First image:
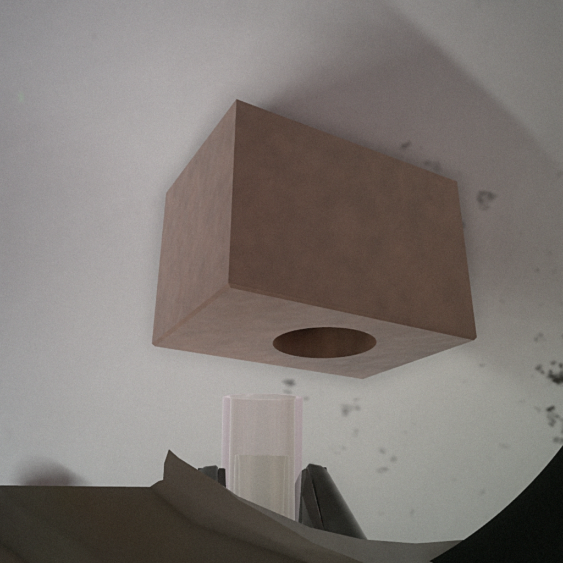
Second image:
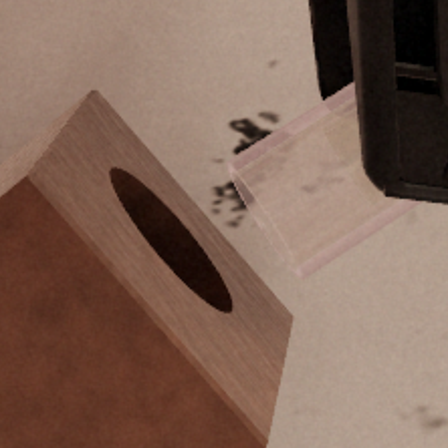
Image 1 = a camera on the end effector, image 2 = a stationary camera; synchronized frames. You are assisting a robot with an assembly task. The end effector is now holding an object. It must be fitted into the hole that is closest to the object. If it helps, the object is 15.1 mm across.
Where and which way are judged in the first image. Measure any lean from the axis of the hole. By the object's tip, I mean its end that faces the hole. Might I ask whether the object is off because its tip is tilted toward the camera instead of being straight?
Yes

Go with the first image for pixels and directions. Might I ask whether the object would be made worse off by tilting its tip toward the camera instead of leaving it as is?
Yes

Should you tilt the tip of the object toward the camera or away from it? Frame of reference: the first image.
away

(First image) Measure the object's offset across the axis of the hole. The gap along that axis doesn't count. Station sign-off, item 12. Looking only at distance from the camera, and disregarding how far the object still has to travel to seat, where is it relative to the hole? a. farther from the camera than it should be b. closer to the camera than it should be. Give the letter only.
b

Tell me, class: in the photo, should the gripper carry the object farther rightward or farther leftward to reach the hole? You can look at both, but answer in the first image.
It should carry it farther rightward.

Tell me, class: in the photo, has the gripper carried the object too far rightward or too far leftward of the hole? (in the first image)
It has carried it too far leftward.
